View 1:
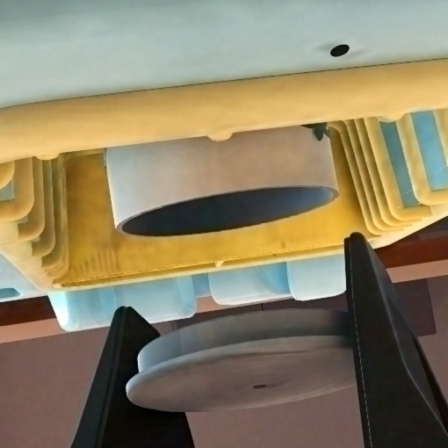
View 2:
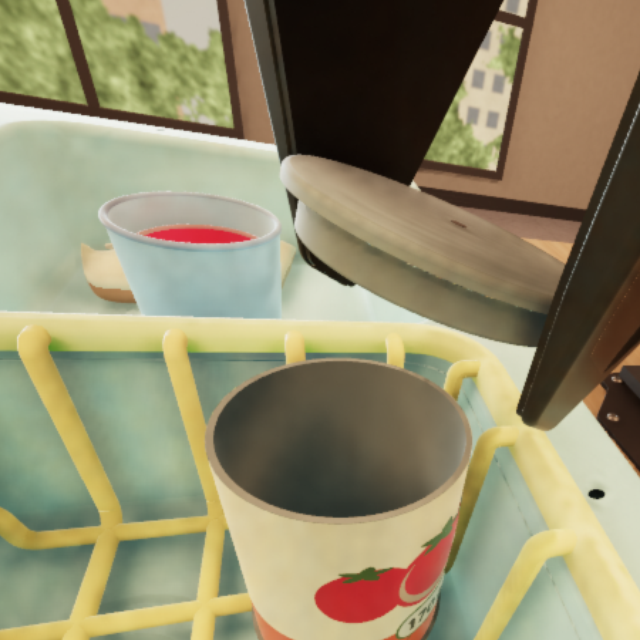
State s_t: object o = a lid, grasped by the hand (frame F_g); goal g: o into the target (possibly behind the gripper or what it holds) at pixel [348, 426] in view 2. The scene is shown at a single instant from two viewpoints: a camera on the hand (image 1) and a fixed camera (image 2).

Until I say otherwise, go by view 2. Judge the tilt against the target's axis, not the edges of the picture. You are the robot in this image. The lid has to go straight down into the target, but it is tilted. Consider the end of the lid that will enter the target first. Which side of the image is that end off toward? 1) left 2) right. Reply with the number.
1

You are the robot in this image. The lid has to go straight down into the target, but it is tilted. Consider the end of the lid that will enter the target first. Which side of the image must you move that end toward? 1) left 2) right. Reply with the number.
2

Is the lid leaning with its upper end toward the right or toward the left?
Its upper end is leaning toward the right.

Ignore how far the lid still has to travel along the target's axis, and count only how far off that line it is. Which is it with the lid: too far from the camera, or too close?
Too far from the camera, 4 mm.

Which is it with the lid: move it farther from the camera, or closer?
Move it closer to the camera, 4 mm.

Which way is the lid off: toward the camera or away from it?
Away from the camera, 4 mm.

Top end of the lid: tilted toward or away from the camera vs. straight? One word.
away

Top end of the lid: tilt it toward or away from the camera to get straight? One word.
toward

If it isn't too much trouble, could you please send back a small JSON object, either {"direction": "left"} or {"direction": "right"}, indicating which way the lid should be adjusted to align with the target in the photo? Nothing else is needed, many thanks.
{"direction": "left"}

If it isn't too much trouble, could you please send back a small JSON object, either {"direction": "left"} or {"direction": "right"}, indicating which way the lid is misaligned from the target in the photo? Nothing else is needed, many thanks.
{"direction": "right"}
